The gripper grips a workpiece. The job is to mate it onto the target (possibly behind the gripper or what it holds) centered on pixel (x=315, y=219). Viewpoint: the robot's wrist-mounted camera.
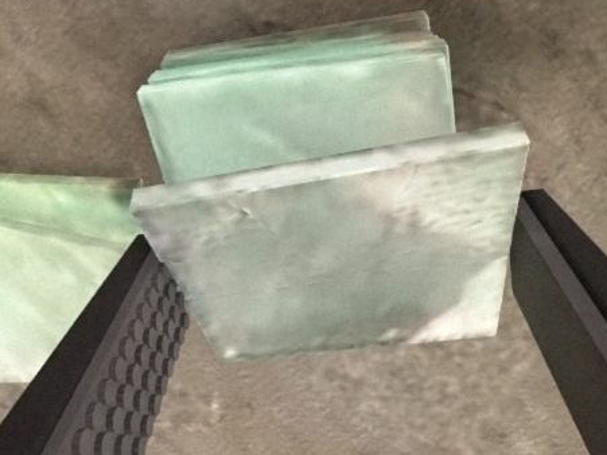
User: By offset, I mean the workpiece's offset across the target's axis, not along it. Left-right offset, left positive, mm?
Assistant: -5 mm
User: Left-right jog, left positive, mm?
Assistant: 5 mm
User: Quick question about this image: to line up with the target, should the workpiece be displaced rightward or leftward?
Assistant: It should be displaced leftward.
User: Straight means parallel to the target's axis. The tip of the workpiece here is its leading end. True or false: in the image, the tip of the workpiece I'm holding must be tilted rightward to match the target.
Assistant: True
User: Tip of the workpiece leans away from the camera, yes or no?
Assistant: No
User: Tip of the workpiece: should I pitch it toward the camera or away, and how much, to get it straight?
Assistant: Away, 20°
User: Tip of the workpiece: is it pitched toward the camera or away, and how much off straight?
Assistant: Toward, 20°
